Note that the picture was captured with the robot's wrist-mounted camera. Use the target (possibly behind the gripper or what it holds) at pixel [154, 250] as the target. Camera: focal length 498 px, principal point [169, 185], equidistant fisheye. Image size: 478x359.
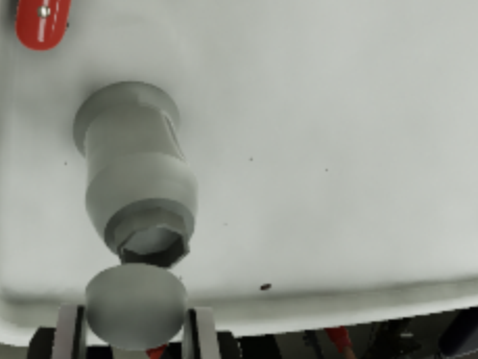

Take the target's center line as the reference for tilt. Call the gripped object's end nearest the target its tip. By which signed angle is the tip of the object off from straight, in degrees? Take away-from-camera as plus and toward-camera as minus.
+6°
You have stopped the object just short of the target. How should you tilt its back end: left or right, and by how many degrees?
Right, 8°
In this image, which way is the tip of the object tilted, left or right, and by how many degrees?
Right, 8 degrees
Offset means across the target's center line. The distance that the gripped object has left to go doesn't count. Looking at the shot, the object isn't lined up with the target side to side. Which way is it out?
Left
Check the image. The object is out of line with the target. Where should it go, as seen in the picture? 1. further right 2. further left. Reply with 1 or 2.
1
